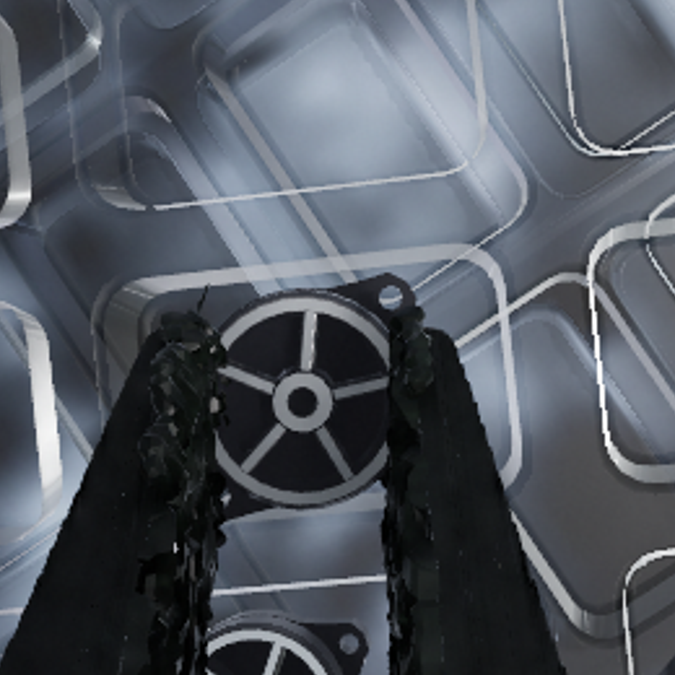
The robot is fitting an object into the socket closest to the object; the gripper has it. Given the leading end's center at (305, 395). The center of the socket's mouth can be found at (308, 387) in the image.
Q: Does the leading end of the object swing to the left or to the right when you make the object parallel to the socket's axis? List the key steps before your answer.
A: Leading end at (305, 395)
10 mm back along its center line: (301, 406)
If it were straight, that would be at (285, 399)
The difference has a component of 15.1 px to the right
At about 12.17 px/mm, that's 15.1 / 12.17 = 1.2 mm
Its back end leans asin(1.2 / 10) = 7° that way, so its leading end points to the left
Answer: Right
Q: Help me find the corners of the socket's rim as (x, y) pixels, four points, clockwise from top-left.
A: (92, 280), (502, 233), (530, 498), (120, 538)
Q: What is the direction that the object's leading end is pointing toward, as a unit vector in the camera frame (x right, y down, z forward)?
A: [-0.03, -0.06, 1.00]
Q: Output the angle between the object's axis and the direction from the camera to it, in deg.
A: 5
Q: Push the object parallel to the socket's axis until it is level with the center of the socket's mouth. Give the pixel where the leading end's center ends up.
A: (328, 390)
